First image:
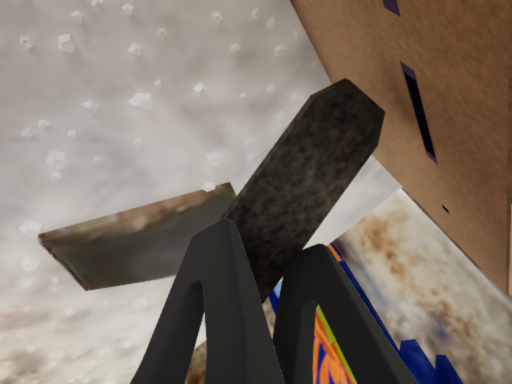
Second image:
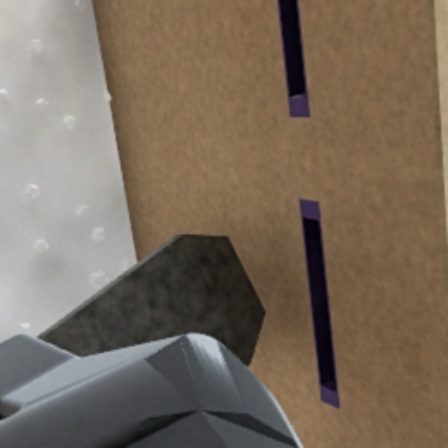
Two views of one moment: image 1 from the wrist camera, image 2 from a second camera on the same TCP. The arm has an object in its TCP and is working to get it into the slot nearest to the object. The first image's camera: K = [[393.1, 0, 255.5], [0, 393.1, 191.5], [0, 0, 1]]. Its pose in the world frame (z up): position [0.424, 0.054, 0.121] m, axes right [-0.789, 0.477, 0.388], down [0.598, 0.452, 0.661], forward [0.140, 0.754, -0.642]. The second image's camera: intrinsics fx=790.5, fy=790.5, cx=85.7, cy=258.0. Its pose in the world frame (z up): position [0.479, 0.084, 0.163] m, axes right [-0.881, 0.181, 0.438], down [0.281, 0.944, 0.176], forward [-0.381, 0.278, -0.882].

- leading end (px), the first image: (366, 95)
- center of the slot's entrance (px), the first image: (421, 119)
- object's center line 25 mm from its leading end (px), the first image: (307, 175)
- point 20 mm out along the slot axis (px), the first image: (352, 170)
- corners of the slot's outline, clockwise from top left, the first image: (403, 71), (415, 80), (435, 158), (425, 149)
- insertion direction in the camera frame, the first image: [0.79, -0.60, -0.14]
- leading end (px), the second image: (243, 274)
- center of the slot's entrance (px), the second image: (320, 306)
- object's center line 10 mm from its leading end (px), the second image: (206, 306)
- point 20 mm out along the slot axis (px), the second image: (223, 344)
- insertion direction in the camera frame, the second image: [0.88, -0.28, 0.38]
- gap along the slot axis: 5.8 mm
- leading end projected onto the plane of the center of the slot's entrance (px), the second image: (268, 265)
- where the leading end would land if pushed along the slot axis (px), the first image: (385, 80)
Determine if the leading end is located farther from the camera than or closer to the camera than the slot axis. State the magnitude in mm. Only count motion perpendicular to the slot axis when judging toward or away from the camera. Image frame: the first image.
3.9 mm farther
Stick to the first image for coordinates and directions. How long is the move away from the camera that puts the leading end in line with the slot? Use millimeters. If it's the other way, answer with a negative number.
-3.9
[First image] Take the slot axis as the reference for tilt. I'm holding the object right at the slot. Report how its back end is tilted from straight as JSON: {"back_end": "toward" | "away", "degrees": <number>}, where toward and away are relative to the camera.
{"back_end": "away", "degrees": 6}
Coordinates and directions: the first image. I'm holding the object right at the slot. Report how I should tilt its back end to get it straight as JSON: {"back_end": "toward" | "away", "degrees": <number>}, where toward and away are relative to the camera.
{"back_end": "toward", "degrees": 6}
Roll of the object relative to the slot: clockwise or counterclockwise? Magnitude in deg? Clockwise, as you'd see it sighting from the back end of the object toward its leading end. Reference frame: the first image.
9° counterclockwise
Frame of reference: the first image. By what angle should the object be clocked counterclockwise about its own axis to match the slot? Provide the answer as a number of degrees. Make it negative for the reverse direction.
-9
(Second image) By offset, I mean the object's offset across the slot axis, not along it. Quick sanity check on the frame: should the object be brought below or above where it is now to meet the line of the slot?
Below
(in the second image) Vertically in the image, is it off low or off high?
High
